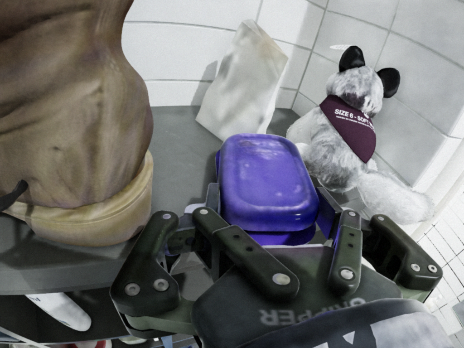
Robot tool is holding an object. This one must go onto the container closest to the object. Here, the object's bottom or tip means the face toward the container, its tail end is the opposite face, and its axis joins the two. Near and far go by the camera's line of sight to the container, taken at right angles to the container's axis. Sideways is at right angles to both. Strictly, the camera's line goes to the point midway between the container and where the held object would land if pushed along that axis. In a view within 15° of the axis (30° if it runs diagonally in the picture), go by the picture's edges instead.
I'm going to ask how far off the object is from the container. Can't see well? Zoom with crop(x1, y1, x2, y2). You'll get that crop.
crop(150, 120, 370, 340)
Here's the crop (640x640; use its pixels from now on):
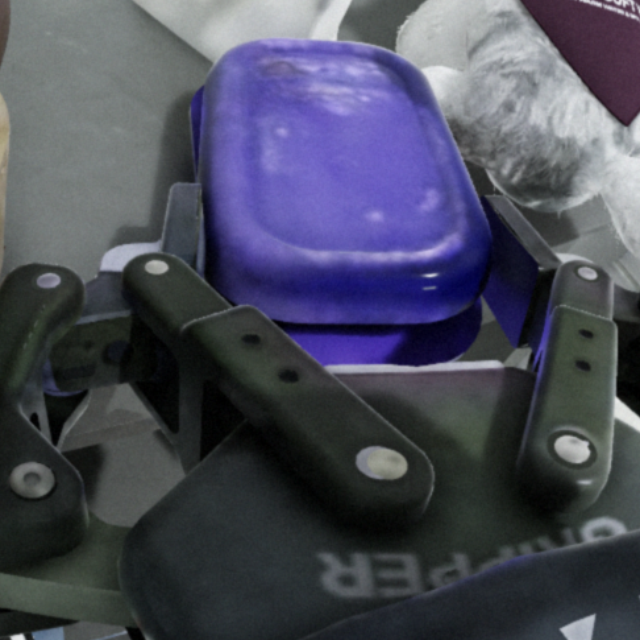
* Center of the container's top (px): (327, 194)
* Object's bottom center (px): (332, 162)
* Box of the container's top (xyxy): [191, 74, 481, 367]
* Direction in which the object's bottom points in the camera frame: [-0.06, 0.78, 0.62]
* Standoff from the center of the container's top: 0.77 cm
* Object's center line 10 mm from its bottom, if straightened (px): (343, 133)
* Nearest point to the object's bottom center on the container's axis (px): (336, 173)
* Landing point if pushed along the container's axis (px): (323, 182)

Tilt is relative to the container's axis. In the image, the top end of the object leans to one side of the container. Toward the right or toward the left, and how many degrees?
Toward the left, 9°

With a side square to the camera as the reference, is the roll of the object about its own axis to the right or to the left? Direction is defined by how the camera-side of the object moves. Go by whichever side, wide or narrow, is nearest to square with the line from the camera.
Right

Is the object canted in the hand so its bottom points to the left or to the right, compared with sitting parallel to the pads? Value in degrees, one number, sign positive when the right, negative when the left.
0

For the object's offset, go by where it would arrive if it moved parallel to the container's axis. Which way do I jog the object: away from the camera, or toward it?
toward

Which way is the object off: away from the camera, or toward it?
away

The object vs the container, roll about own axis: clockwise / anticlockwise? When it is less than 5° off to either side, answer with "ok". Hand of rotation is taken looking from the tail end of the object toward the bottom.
Clockwise

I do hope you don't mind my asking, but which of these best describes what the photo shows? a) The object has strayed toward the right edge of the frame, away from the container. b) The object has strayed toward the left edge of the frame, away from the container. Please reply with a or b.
b

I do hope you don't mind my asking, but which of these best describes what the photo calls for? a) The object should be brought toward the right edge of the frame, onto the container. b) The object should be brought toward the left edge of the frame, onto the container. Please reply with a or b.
a
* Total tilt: 10°
